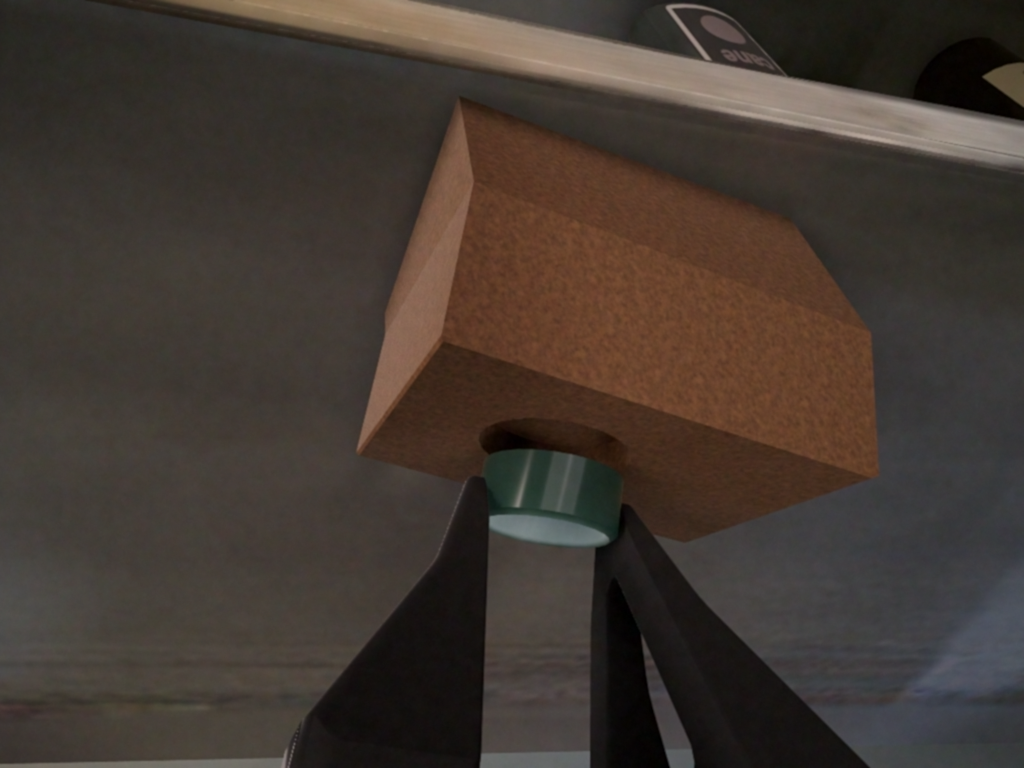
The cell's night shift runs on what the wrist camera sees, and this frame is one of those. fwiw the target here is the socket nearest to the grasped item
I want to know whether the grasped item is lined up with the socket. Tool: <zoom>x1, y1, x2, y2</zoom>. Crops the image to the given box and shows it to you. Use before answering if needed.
<zoom>440, 330, 690, 580</zoom>
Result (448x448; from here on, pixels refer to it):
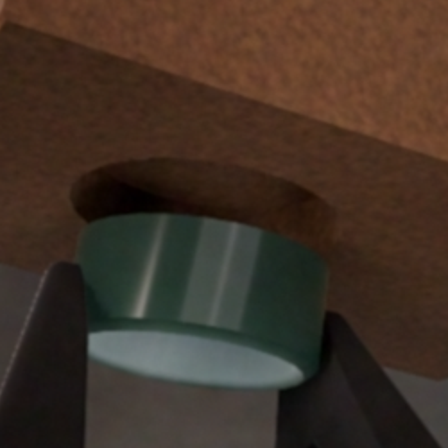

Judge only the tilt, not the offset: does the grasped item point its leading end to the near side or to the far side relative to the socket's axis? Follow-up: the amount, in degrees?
Near side, 4°

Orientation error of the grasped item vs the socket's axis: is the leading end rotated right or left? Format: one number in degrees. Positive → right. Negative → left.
0

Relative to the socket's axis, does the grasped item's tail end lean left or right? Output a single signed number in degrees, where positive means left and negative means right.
0

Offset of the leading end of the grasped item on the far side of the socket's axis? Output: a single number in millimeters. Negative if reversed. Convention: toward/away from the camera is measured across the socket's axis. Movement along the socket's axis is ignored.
+5

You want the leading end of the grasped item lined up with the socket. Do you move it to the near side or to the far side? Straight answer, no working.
Near side

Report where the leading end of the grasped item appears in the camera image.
(202, 256)

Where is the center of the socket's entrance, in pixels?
(204, 215)

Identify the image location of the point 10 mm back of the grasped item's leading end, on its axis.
(190, 344)

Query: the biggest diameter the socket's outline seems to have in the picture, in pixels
275 px

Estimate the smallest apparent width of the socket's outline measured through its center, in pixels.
102 px

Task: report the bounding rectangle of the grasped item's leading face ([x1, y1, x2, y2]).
[78, 213, 328, 293]

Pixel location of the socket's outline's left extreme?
(68, 197)

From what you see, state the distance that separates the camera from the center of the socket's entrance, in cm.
15.8 cm

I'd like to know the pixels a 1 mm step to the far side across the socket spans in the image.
3.4

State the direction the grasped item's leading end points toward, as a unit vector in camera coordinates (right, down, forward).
[0.15, -0.91, 0.37]

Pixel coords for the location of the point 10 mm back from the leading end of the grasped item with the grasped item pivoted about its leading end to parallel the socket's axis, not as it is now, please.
(191, 342)

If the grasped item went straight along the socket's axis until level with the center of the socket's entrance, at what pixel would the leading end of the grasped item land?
(205, 233)
